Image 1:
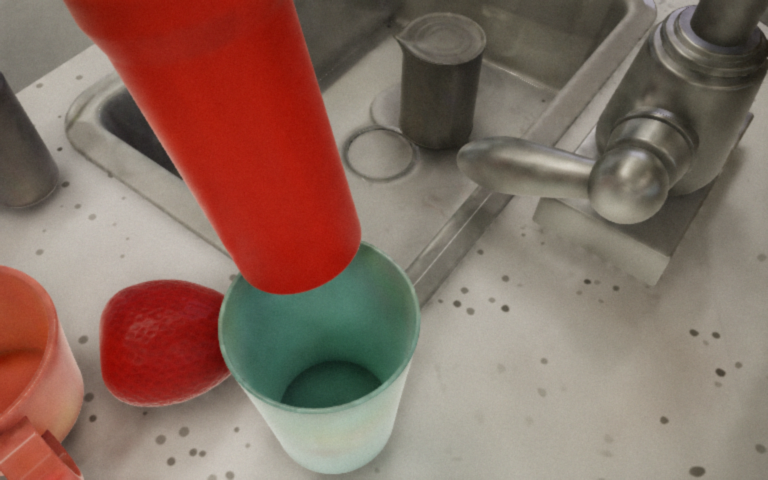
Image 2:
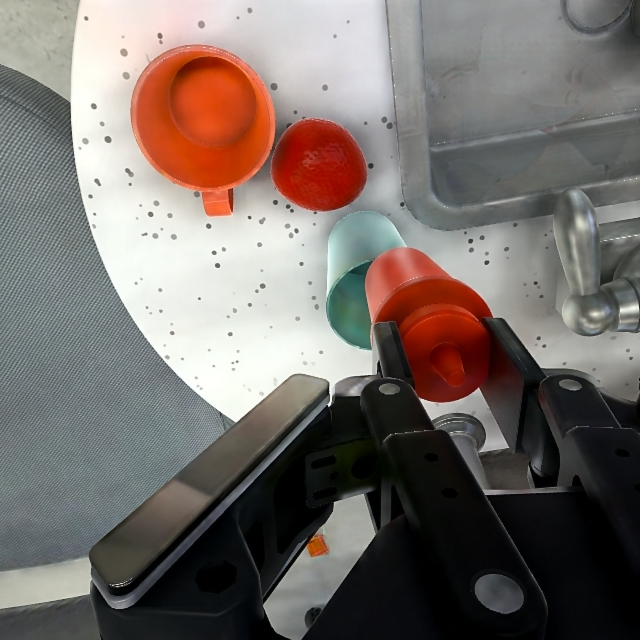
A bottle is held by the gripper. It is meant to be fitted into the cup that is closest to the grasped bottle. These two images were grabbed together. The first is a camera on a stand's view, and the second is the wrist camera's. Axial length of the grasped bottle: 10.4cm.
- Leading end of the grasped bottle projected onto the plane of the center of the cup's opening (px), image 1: (303, 260)
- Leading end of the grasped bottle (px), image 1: (301, 247)
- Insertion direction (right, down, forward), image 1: [-0.01, 0.58, 0.82]

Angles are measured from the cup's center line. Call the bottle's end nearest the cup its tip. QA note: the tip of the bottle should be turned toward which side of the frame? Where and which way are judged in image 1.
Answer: Left
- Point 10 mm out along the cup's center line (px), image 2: (383, 318)
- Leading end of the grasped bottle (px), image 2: (401, 282)
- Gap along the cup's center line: 5.5 mm

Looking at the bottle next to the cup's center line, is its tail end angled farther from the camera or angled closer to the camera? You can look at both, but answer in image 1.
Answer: Farther

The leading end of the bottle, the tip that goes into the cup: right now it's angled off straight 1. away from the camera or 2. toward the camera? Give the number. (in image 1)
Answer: 2
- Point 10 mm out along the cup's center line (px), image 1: (316, 294)
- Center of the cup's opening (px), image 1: (319, 315)

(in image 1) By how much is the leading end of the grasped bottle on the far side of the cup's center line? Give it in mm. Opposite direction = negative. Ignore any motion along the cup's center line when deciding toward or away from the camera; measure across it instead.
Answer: 16.4
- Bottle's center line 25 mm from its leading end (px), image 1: (267, 171)
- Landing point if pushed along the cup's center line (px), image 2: (399, 276)
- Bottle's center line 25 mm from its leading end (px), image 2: (410, 298)

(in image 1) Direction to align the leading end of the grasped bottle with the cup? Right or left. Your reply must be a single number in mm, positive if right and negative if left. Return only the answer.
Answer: 1.8
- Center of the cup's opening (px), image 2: (380, 306)
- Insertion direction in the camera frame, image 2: [-0.05, -0.53, 0.85]

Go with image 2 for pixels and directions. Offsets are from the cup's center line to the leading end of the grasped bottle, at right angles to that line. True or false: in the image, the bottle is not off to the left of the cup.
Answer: True

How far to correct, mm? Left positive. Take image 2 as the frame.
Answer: 11.7 mm

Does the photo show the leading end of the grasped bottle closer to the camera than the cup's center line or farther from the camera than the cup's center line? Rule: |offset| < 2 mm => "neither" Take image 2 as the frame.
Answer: Closer

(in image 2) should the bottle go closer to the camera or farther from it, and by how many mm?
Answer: farther from the camera, 11.6 mm
